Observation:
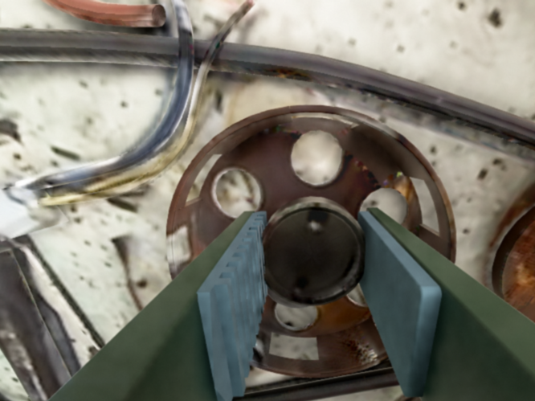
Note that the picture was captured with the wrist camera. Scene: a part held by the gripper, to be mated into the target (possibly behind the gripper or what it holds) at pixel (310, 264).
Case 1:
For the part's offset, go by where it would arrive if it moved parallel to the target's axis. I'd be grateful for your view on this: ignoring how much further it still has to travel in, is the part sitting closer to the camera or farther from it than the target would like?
closer
